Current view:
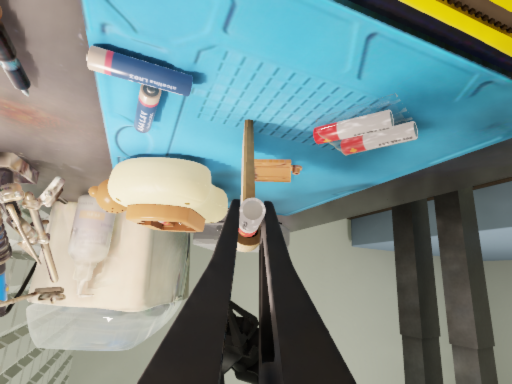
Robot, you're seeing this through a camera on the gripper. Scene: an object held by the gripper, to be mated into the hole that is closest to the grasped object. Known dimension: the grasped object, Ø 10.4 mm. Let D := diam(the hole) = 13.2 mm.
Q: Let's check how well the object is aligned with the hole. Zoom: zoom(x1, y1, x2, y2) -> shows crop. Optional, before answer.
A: zoom(200, 180, 300, 280)
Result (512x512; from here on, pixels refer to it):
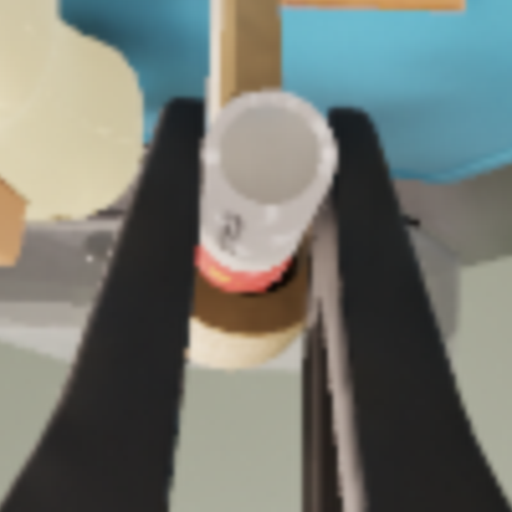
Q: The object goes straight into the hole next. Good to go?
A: Not yet. Shift the object 1 mm up in the image. Then push it straight in.
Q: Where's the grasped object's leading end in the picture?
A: x=242, y=244
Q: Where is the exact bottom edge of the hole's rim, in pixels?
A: x=250, y=295
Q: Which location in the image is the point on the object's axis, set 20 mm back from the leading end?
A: x=252, y=209
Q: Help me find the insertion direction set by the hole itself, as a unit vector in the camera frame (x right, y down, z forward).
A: [-0.08, 0.27, 0.96]
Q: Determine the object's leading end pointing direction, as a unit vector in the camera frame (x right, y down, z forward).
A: [-0.08, 0.27, 0.96]
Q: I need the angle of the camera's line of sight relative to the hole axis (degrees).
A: 10
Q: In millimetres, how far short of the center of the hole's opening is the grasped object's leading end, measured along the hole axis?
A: Can't tell exactly from nearly end-on: probably 0 to 8 mm. A side view would help.
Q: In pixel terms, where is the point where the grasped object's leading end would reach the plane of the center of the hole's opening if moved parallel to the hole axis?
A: x=241, y=244
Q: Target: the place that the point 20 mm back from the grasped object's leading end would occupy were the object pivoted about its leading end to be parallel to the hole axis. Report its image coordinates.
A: x=253, y=211
